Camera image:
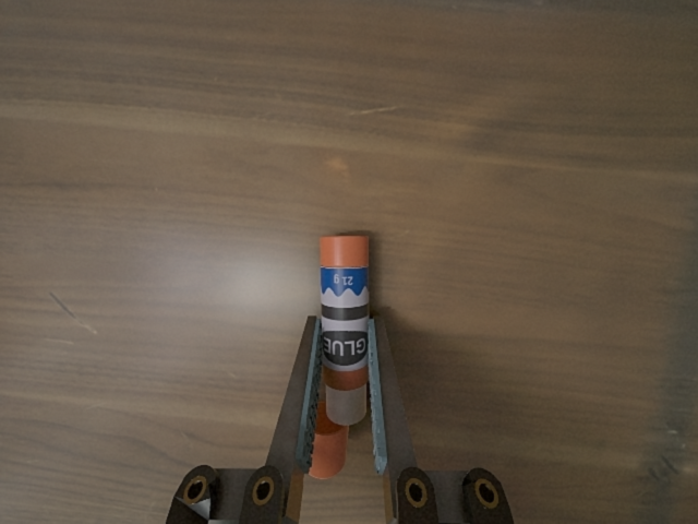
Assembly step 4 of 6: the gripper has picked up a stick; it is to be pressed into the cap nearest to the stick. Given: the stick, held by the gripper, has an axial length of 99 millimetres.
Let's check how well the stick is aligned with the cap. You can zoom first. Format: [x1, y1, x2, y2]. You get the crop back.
[260, 270, 470, 480]
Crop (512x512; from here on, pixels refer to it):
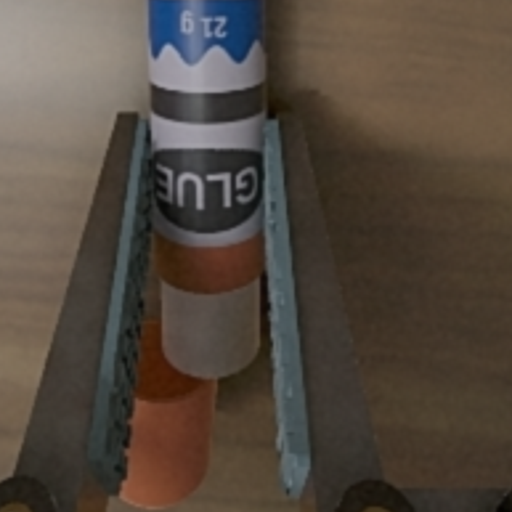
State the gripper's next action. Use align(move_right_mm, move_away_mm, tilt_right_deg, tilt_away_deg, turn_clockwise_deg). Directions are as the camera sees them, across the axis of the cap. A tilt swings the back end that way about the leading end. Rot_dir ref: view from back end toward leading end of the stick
align(-10.9, -1.9, 5, 1, 0)
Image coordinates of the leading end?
(210, 340)
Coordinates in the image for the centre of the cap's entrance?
(163, 356)
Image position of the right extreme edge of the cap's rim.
(213, 360)
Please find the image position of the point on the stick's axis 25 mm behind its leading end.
(209, 238)
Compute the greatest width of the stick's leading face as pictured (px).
97
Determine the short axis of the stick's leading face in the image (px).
70
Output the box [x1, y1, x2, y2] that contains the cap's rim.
[111, 322, 212, 397]
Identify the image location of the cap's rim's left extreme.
(112, 353)
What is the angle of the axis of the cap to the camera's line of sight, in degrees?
52
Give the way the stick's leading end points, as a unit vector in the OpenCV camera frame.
[0.01, 1.00, 0.08]
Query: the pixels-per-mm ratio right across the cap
4.3
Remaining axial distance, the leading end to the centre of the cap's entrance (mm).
3 mm
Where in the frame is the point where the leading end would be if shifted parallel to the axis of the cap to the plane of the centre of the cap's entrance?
(209, 353)
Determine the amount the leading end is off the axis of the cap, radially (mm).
11
